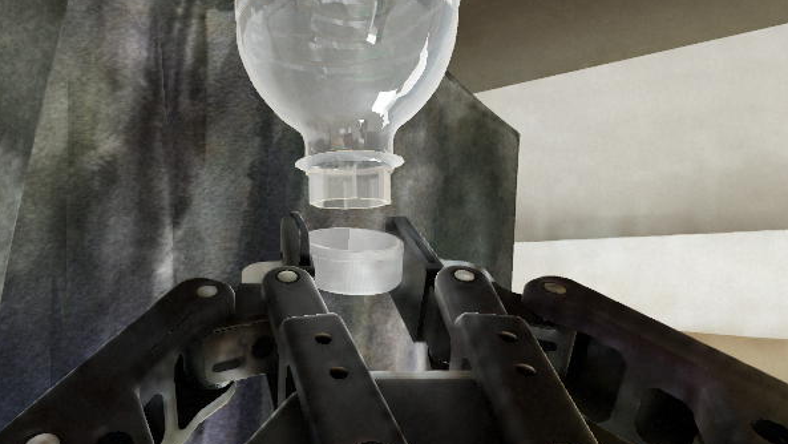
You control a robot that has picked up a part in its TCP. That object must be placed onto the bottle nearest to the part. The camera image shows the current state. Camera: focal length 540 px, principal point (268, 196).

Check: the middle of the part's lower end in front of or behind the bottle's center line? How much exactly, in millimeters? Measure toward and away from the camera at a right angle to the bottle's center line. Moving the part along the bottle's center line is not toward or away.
Unclear from this view: somewhere between 5 mm in front and 7 mm behind. A closer look or another angle would help.

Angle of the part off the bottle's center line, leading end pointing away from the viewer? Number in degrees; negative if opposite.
-18

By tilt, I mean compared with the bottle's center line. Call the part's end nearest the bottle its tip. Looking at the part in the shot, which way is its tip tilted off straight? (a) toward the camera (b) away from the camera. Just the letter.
a

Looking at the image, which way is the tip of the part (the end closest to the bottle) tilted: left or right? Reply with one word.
right

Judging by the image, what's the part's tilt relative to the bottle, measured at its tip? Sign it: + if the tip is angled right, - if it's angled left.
4°

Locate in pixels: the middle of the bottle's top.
(350, 203)

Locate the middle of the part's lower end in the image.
(352, 238)

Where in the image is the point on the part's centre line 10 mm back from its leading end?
(350, 272)

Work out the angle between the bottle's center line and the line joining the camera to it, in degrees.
82

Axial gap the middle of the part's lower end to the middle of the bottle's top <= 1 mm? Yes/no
No

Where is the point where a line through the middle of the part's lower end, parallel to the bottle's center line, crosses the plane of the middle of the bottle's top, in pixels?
(351, 203)

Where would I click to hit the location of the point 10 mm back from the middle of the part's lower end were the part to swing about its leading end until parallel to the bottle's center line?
(353, 274)
